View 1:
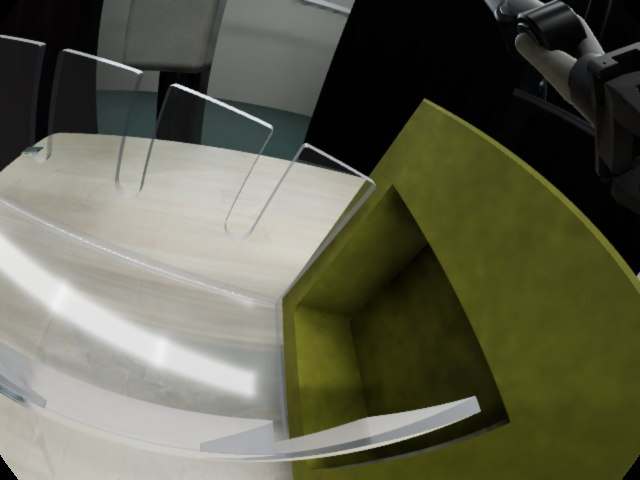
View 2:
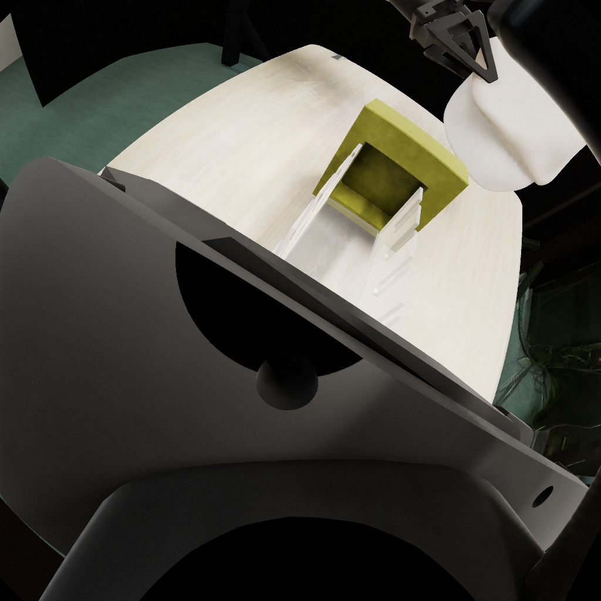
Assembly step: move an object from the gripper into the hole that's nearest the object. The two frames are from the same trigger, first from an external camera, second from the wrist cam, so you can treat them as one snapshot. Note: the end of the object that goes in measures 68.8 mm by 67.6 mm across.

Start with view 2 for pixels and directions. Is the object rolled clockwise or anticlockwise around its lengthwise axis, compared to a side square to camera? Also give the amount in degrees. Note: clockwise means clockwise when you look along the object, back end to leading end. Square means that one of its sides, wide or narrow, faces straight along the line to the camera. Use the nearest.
11° clockwise
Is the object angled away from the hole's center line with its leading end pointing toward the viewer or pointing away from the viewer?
Away
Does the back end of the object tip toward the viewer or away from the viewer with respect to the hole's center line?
Toward
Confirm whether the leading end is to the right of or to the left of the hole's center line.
Left
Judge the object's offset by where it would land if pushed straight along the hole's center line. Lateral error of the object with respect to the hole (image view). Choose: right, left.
Left
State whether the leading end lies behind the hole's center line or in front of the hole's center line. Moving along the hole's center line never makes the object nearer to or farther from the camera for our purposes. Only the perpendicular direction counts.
Behind
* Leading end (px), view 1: (330, 335)
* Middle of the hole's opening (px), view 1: (351, 344)
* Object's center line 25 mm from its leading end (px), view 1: (247, 318)
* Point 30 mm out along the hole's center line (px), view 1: (249, 327)
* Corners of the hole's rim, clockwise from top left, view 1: (392, 183), (510, 422), (307, 470), (293, 308)
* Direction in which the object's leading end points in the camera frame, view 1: [0.83, 0.33, 0.45]
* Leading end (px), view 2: (371, 191)
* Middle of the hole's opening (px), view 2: (376, 189)
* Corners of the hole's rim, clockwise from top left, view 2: (364, 140), (428, 188), (385, 232), (330, 193)
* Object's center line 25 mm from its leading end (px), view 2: (366, 203)
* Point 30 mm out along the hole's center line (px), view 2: (368, 205)
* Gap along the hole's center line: 6 mm
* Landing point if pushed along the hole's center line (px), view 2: (373, 189)
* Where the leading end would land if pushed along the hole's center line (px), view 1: (346, 337)
